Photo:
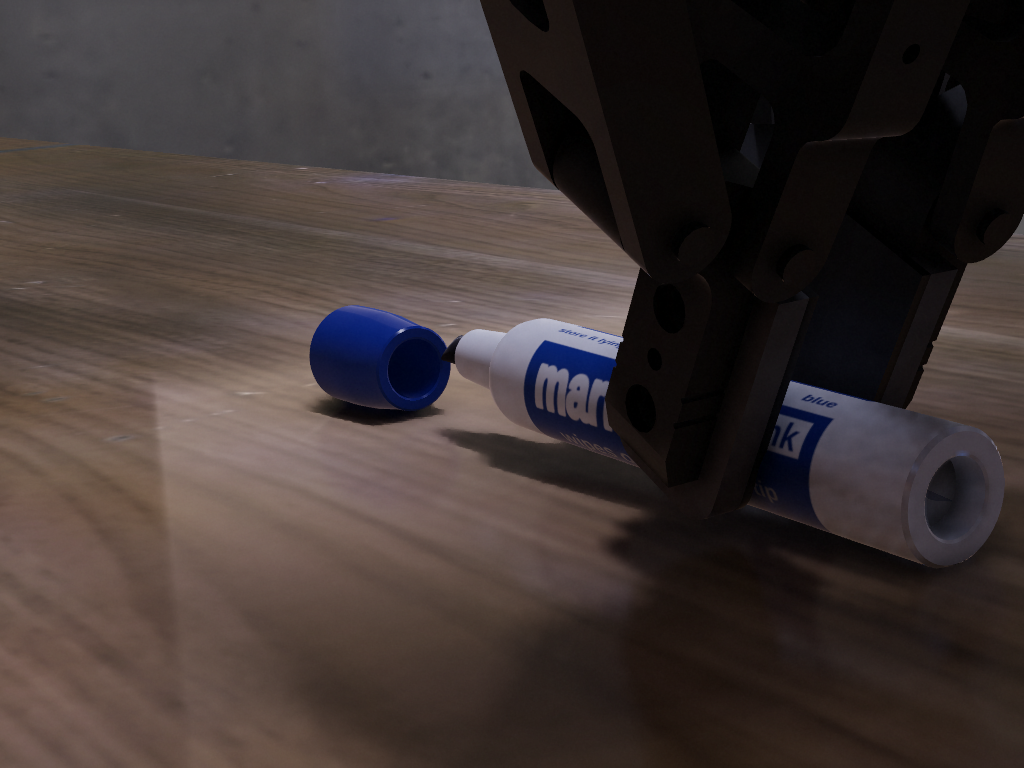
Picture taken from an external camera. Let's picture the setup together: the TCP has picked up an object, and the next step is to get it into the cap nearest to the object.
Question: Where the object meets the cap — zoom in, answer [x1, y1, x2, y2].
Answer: [360, 220, 580, 440]
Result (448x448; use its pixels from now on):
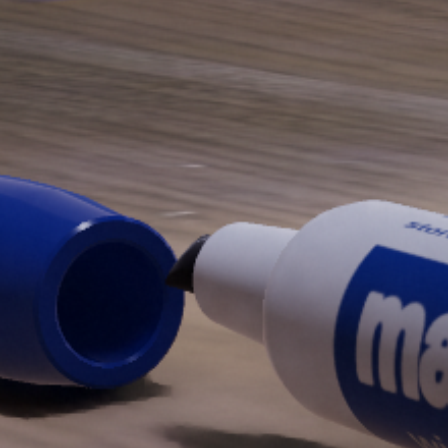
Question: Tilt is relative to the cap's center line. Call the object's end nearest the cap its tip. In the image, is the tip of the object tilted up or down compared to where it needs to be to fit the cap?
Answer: up
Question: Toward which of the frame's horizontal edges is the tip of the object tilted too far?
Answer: Toward the top edge
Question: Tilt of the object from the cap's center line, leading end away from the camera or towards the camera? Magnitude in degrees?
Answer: Towards, 2°
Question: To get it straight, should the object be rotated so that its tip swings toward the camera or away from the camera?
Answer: Away from the camera
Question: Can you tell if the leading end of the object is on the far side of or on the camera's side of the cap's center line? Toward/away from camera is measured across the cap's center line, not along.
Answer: Camera's side
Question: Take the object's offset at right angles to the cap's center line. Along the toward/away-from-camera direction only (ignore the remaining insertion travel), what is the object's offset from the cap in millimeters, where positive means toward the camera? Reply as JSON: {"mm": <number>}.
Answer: {"mm": 1.8}
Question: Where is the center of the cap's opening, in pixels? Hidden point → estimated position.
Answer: (111, 303)
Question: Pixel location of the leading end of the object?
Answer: (173, 266)
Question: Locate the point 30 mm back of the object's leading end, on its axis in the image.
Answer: (377, 328)
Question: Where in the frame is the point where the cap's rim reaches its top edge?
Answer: (126, 243)
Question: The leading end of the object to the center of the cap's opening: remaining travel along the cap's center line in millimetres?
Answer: 11.4 mm
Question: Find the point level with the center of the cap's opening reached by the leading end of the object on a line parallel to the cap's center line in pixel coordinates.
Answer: (106, 251)
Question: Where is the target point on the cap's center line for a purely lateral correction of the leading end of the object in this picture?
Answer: (179, 320)
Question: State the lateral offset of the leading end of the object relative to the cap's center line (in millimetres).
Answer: 4.6 mm
